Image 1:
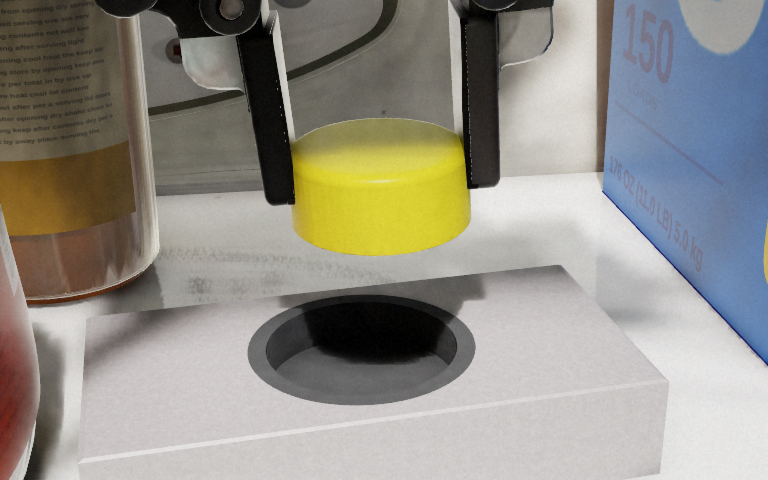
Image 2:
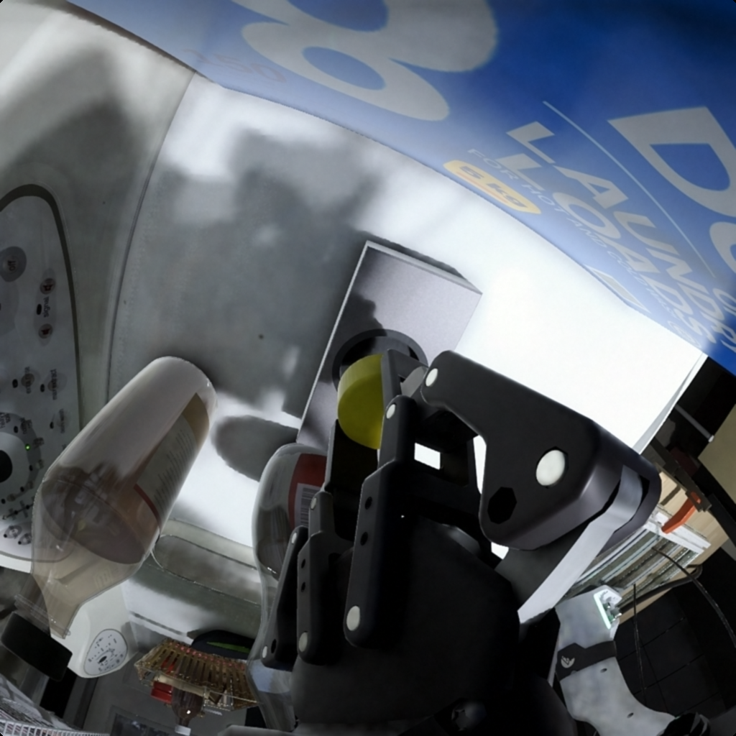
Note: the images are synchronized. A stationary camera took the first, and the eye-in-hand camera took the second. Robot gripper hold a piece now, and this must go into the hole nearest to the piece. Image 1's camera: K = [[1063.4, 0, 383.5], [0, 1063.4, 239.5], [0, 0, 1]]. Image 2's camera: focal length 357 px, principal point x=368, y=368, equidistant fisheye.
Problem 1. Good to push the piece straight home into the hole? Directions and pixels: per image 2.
Not yet. Swing the piece's rear end 2 deg closer to the camera, pivoting on its leading end. Shift the piece 7 mm farther from the camera. Then push it straight in.
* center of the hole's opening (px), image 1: x=361, y=344
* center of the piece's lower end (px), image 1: x=381, y=217
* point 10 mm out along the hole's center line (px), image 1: x=360, y=305
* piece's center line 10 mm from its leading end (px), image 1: x=379, y=175
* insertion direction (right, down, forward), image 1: [0.01, 0.92, 0.39]
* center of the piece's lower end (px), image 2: x=381, y=392
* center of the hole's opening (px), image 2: x=380, y=374
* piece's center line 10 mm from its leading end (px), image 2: x=383, y=405
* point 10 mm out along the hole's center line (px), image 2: x=381, y=383
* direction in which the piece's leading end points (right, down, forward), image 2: [-0.03, -0.49, 0.87]
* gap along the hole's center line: 30 mm
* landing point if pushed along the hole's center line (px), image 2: x=379, y=363
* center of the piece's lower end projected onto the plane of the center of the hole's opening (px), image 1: x=383, y=335
